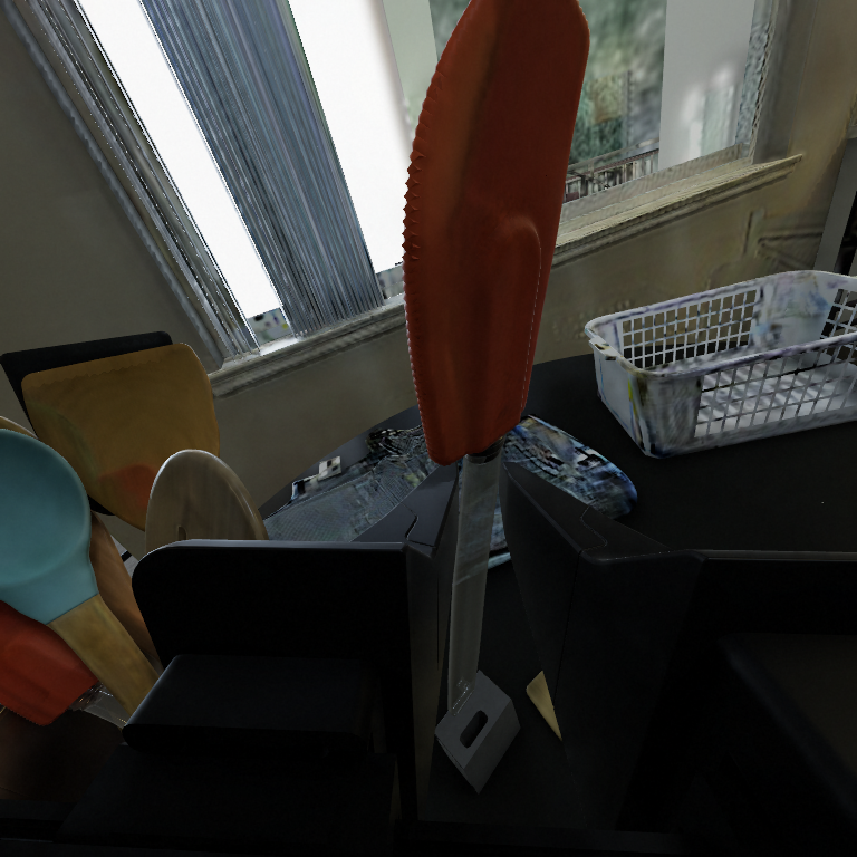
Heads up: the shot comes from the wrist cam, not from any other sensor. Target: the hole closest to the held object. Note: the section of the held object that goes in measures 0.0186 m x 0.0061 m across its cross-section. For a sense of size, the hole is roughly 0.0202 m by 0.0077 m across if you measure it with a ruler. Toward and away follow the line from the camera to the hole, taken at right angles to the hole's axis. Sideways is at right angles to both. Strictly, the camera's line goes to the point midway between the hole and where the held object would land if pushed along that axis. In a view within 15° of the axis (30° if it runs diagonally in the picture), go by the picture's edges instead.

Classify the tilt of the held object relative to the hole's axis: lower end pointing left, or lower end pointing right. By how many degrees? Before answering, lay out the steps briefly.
Lower end at (461, 700)
50 mm back along its center line: (464, 655)
If it were straight, that would be at (438, 652)
The difference has a component of 22.6 px right
At about 2.25 px/mm, that's 22.6 / 2.25 = 10.0 mm
Its top leans asin(10.0 / 50) = 12° that way, so its lower end points left
=> left, 12°
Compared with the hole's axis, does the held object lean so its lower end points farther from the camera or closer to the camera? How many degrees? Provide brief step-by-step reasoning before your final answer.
Lower end at (461, 700)
50 mm back along its center line: (464, 655)
If it were straight, that would be at (438, 652)
The difference has a component of 15.1 px closer to the camera
At about 2.2 px/mm, that's 15.1 / 2.2 = 6.9 mm
Its top leans asin(6.9 / 50) = 8° that way, so its lower end points farther from the camera
=> farther, 8°
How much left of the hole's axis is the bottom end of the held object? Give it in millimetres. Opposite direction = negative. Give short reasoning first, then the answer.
Lower end at (461, 700), hole at (473, 728)
Gap along the axis ≈ 36.4 mm
Pushed straight in, it lands at (474, 727)
Its miss has a component of 0.9 px right
Scale that way ≈ 1.8 px/mm
Offset = 0.9 / 1.8 = 0.5 mm
=> -0.5
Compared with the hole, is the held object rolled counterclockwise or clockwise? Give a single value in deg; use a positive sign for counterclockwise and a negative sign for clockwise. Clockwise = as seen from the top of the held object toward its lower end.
4
